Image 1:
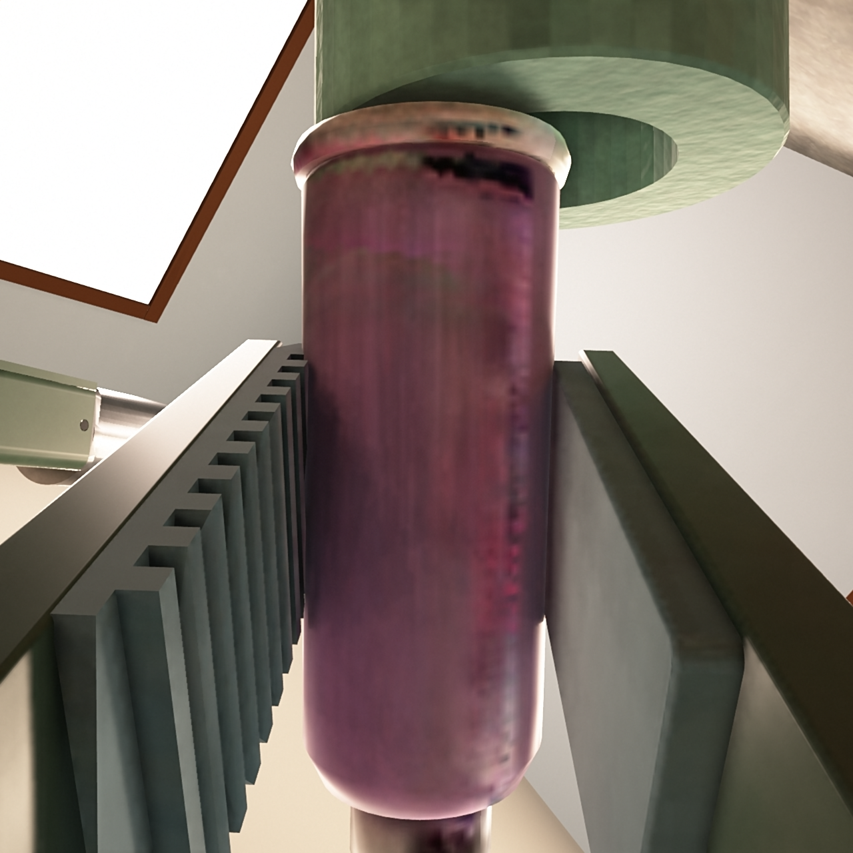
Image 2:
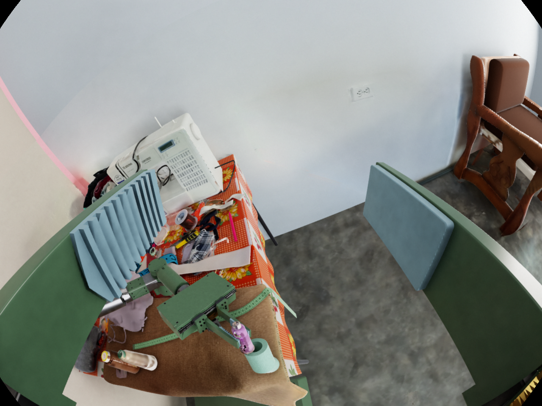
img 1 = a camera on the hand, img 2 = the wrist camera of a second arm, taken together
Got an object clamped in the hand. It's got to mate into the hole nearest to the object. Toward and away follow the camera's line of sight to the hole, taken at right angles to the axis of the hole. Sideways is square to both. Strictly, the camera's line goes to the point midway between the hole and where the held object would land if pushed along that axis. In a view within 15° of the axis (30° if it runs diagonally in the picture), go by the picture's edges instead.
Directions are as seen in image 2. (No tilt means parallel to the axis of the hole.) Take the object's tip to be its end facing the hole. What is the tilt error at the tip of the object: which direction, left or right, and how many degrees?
Left, 2°
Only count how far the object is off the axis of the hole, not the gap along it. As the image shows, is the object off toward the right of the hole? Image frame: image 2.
No
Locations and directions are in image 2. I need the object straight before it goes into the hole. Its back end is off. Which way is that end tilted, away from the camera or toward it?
Toward the camera.
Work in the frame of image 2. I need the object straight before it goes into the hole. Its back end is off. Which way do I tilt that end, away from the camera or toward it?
Away from the camera.
